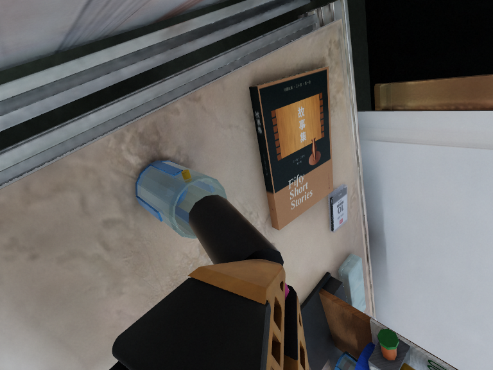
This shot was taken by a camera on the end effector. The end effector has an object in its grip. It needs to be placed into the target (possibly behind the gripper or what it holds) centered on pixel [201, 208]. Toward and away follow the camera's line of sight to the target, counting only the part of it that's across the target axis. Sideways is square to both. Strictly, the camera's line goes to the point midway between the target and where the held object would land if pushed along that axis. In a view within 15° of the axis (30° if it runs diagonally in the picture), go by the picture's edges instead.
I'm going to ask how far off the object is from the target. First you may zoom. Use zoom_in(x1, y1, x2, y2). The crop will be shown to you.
zoom_in(140, 110, 290, 260)
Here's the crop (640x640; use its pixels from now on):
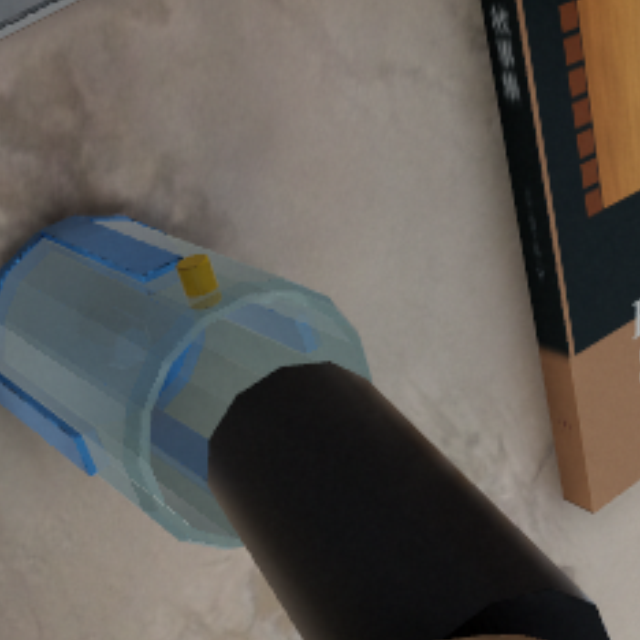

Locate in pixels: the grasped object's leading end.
[298, 448]

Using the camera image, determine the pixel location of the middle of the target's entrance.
[264, 420]

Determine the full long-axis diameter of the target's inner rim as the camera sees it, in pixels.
249 px

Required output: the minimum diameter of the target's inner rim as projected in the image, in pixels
198 px

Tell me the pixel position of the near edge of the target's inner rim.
[169, 367]

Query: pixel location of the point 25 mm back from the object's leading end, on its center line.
[359, 523]

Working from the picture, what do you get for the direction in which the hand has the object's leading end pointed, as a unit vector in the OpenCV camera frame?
[-0.48, -0.37, 0.80]

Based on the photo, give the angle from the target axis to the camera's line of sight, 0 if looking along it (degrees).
36 deg

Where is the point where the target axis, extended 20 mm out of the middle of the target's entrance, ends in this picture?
[324, 454]

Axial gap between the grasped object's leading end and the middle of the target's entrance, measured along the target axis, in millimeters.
17.3 mm

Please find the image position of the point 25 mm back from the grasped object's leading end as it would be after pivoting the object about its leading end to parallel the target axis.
[386, 497]

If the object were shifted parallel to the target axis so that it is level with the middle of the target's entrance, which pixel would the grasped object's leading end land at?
[247, 419]

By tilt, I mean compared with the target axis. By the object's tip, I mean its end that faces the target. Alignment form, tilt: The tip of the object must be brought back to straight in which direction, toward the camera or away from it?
The tip must be brought back 4° toward the camera.

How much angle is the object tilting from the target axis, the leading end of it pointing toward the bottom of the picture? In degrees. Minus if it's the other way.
-12

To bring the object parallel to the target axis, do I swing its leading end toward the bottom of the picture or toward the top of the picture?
down

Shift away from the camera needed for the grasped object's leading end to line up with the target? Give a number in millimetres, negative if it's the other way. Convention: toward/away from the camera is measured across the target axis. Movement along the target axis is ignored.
3.4

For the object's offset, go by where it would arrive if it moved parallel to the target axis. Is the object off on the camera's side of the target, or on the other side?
the camera's side
